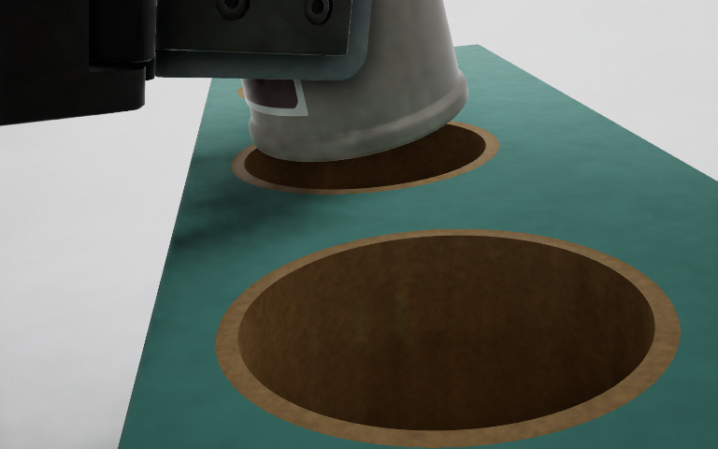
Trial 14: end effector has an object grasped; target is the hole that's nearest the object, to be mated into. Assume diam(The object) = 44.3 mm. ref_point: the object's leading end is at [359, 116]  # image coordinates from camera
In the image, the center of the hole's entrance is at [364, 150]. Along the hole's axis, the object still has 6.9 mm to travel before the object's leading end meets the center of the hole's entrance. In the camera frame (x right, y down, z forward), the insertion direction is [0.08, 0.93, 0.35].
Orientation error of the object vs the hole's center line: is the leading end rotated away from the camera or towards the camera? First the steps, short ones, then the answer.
If it were straight, the object would be seen about 77° from end-on
It's seen about 70° from end-on
Its rear end leans 77 - 70 = 7° towards the camera, so its leading end points away from the camera
=> away
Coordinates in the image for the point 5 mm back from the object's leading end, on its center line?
[354, 93]
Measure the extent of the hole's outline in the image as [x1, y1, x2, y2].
[244, 120, 485, 189]
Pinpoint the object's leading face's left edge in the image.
[252, 137]
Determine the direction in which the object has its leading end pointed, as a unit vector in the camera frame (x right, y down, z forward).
[0.20, 0.87, 0.45]
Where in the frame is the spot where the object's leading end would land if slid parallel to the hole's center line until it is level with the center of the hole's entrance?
[362, 149]
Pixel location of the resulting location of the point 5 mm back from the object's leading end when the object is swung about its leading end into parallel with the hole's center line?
[357, 92]
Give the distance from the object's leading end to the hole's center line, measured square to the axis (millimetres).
0.6 mm
